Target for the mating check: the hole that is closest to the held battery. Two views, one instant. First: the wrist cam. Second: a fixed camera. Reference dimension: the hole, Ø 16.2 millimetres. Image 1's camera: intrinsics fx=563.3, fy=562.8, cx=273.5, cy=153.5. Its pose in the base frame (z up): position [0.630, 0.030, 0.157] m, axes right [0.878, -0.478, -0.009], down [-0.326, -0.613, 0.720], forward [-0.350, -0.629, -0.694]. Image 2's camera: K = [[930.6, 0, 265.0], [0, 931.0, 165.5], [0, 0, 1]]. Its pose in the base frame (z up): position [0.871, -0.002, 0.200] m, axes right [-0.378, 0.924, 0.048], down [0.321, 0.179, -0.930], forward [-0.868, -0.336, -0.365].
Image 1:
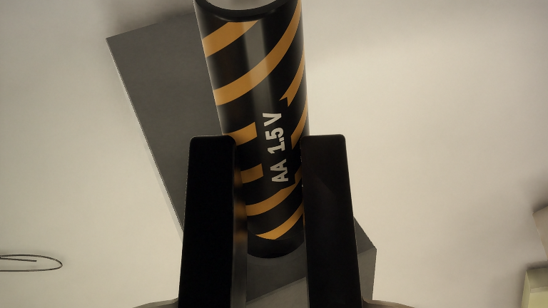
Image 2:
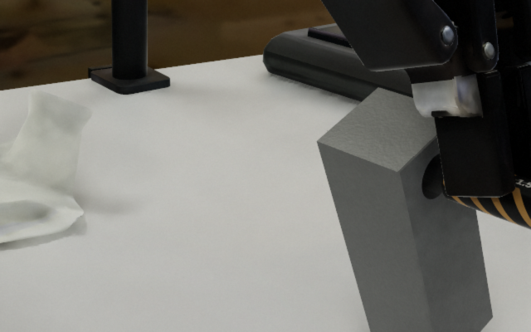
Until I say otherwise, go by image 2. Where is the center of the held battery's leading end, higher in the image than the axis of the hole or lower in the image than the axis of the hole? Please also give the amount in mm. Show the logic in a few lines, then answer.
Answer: Leading end at (453,177), hole at (436,176)
Gap along the axis ≈ 7.7 mm
Pushed straight in, it lands at (434,170)
Its miss has a component of 4.1 px toward the top of the picture
Scale that way ≈ 3.04 px/mm
Offset = 4.1 / 3.04 = 1.3 mm
=> Higher, 1.3 mm
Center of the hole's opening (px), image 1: (270,225)
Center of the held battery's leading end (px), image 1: (277,211)
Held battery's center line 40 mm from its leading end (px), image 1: (253,40)
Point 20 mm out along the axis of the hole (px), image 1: (261,159)
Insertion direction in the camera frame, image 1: [0.08, 0.69, 0.72]
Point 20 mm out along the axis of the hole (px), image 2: (488,195)
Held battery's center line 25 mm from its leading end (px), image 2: (521,201)
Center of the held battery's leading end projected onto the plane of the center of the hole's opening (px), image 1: (280,234)
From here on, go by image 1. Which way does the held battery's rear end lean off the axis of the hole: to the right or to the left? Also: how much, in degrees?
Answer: Left, 1 degree
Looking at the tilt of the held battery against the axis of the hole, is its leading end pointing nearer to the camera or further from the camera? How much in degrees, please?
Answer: Further, 1 degree
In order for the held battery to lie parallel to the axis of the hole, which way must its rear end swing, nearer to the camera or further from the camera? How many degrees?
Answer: Further, 1 degree
